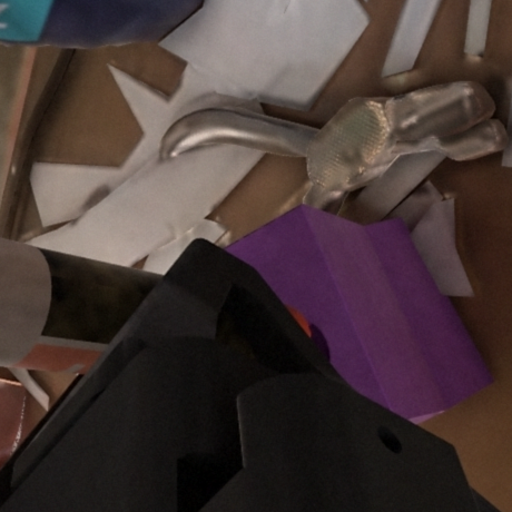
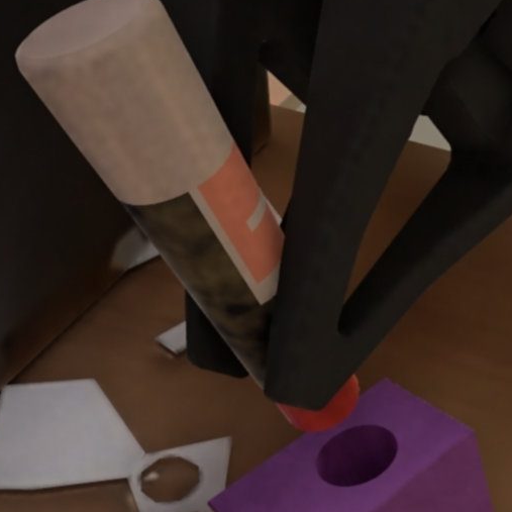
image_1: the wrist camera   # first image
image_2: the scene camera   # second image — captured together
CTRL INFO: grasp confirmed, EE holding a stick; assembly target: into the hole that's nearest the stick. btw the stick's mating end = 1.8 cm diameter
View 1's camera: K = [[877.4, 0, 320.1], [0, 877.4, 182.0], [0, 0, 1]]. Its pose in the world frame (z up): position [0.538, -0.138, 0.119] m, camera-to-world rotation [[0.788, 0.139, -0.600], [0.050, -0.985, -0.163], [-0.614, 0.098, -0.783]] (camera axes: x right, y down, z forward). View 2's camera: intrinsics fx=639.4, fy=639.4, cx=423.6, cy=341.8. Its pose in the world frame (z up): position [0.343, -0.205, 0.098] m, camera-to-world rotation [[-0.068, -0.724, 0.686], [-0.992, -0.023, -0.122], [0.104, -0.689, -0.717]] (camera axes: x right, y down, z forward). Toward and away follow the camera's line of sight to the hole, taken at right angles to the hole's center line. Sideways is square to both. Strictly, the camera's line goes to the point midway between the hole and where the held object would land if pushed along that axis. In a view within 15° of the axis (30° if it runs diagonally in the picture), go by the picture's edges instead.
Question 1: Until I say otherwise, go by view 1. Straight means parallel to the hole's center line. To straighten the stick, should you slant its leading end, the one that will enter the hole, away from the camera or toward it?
away

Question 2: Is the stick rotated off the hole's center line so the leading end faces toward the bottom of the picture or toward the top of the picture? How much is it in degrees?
6° down

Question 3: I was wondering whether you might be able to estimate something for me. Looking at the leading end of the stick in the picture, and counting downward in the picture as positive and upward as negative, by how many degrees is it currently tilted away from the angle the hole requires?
+6°

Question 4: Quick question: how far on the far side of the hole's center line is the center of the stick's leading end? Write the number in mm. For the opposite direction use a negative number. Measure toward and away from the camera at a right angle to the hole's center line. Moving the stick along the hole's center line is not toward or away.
-4

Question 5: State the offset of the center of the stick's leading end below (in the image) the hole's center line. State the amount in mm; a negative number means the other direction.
-3

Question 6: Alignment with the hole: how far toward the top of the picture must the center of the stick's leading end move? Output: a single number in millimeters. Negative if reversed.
-3
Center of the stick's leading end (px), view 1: x=281, y=346
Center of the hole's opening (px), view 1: x=290, y=359
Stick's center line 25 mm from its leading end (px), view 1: x=192, y=332
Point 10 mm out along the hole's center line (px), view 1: x=270, y=359
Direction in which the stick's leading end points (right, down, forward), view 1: [0.61, 0.24, 0.76]
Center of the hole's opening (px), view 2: x=356, y=454
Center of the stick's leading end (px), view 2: x=323, y=400
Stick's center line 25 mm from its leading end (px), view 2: x=276, y=326
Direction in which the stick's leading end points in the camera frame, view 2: [0.23, 0.61, 0.76]
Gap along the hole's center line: 14 mm
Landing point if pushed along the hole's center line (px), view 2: x=341, y=445
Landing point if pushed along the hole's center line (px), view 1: x=308, y=346

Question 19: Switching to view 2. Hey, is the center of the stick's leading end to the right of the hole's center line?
No

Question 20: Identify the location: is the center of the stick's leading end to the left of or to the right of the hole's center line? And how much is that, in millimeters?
2 mm left

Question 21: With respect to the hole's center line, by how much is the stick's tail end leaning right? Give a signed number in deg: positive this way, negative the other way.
-7

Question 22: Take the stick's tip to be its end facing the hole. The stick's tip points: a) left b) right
b

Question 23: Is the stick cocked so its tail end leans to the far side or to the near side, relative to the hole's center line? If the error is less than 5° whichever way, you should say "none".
Near side

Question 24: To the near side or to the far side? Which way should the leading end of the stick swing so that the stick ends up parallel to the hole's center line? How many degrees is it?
14° to the near side
